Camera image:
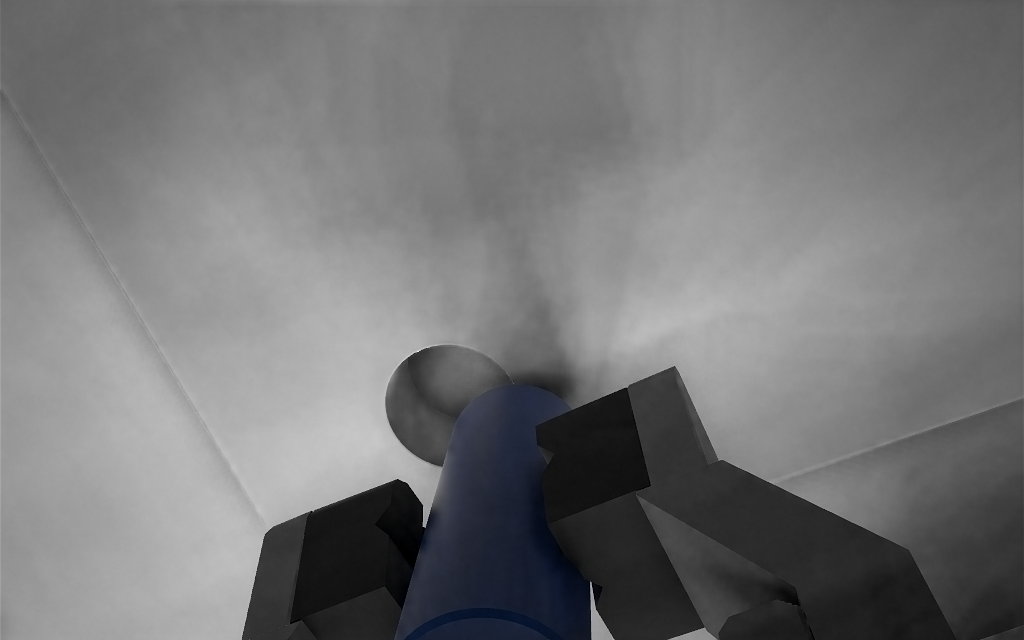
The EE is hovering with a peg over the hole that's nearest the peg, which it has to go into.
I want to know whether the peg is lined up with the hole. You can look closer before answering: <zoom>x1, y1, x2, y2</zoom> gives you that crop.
<zoom>250, 110, 780, 640</zoom>
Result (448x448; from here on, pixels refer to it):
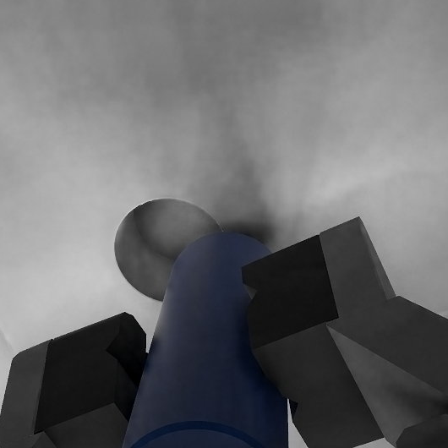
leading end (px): (227, 284)
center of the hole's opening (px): (170, 252)
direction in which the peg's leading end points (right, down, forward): [0.06, -0.29, 0.95]
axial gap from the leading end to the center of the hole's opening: 6 mm
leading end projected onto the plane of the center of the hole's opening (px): (231, 267)
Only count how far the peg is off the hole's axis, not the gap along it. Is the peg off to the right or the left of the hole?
It's off to the right.
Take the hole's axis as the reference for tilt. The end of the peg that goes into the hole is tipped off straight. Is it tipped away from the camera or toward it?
away
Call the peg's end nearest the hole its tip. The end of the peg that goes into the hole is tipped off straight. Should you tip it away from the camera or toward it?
toward
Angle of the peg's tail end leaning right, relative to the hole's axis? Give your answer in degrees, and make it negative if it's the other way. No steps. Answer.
+2
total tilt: 5°
